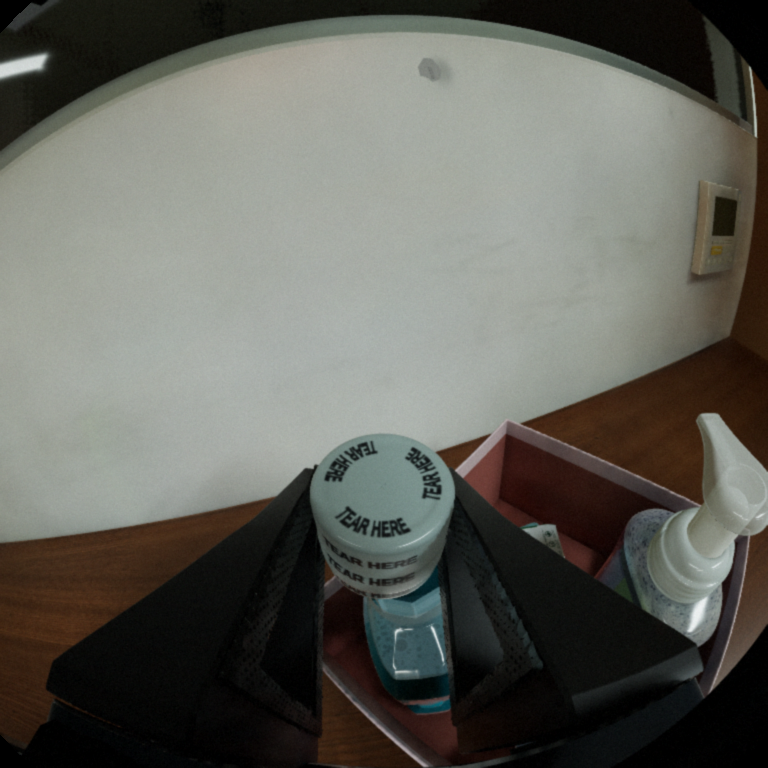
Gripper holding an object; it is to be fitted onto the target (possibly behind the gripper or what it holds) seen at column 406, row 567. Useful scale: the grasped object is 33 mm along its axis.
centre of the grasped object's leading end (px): [382, 547]
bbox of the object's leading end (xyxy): [326, 500, 438, 599]
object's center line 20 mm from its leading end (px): [382, 513]
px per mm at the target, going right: 3.3
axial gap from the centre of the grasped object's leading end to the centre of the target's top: 10.4 mm
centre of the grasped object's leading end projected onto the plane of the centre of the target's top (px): [387, 563]
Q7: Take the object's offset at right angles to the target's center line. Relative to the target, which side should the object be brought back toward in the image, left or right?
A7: Right
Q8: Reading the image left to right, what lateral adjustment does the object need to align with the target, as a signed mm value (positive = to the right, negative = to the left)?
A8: +5.0 mm
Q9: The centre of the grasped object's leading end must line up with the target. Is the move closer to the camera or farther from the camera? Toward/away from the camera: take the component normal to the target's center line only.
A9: closer
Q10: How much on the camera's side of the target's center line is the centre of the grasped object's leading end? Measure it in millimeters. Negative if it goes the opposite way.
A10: -3.1
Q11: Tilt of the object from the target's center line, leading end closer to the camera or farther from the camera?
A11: farther
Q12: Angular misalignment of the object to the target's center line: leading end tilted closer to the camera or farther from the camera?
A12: farther
